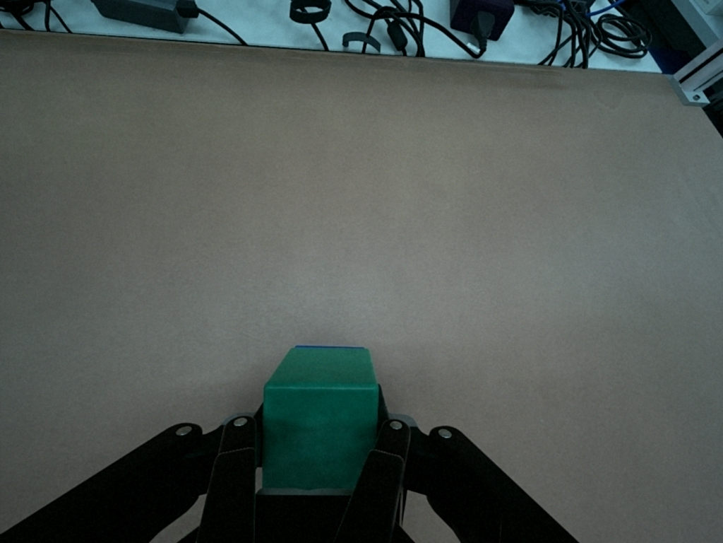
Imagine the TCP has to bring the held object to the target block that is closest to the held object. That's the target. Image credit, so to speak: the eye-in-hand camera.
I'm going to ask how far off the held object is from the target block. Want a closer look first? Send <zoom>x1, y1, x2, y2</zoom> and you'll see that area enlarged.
<zoom>200, 300, 370, 470</zoom>
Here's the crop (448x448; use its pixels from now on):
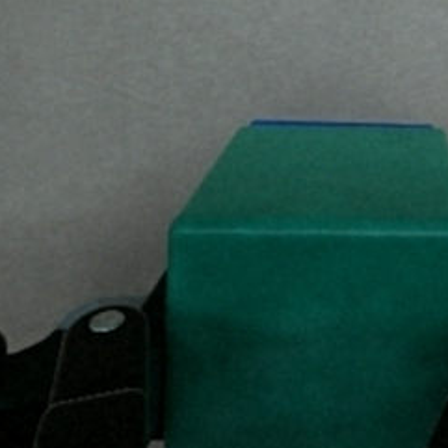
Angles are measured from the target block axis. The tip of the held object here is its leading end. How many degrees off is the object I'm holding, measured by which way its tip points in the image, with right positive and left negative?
6°
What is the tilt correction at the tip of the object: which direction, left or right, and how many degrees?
Left, 6°
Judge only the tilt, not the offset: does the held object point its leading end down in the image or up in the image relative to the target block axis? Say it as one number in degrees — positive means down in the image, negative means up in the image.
-19
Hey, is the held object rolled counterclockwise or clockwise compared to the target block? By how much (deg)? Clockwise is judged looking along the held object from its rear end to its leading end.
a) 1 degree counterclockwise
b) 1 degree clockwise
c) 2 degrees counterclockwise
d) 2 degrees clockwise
c
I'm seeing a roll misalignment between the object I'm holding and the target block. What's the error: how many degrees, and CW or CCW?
2° CCW
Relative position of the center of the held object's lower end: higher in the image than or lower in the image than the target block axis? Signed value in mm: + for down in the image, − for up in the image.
0.1
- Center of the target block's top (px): (339, 221)
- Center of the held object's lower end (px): (340, 228)
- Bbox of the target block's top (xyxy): [227, 120, 437, 331]
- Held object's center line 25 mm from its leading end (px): (330, 287)
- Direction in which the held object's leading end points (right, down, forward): [-0.05, -0.03, 1.00]
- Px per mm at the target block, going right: 4.0
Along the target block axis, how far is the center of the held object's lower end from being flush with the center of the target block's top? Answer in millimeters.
Unclear when looking along the axis: roughly 7 to 27 mm. A look from the side would settle it.
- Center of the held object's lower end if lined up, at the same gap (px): (341, 227)
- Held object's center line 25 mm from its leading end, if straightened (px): (346, 243)
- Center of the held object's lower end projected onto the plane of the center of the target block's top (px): (338, 222)
